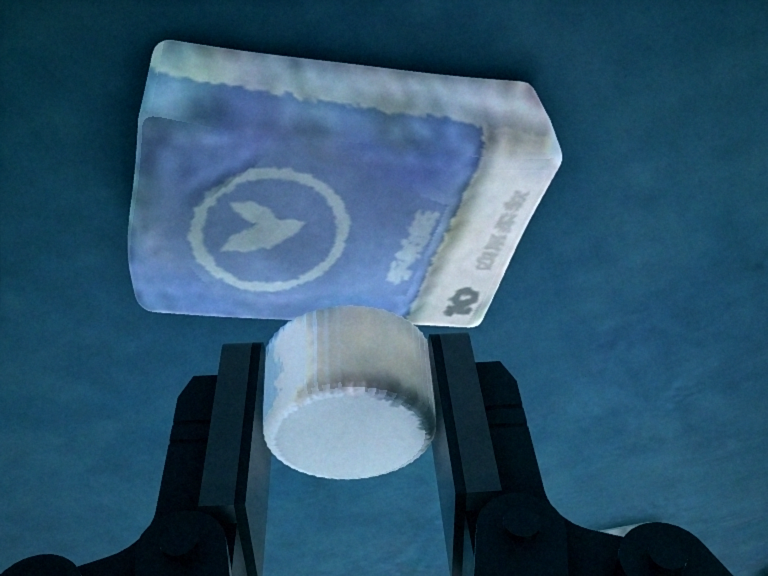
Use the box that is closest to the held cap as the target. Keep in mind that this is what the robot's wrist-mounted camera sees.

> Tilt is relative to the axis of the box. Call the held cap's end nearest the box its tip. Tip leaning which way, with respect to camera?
Away from the camera.
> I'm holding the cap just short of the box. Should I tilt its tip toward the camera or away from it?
Toward the camera.
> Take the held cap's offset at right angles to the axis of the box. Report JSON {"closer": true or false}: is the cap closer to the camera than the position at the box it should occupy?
{"closer": false}
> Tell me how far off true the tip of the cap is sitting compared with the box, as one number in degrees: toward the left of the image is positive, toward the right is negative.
-3°
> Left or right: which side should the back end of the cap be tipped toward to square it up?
Right
